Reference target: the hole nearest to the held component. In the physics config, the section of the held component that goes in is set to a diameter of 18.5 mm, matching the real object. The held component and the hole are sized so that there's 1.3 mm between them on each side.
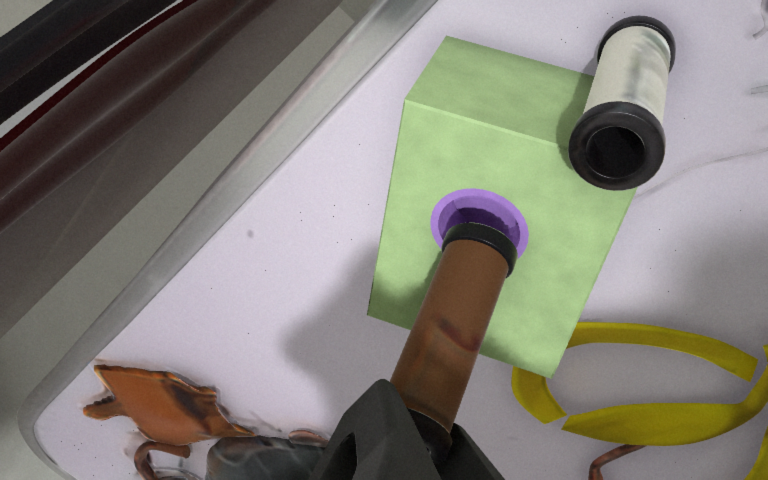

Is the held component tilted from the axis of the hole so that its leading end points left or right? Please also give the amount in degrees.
right, 1°
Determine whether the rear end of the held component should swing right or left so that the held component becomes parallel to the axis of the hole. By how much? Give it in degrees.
right, 1°
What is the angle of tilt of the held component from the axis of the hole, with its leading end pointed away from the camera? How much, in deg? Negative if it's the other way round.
-17
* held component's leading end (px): [482, 245]
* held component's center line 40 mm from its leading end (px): [427, 385]
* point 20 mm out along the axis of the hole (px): [459, 279]
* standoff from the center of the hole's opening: 5.3 mm
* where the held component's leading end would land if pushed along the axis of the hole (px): [486, 232]
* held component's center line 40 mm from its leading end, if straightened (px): [439, 359]
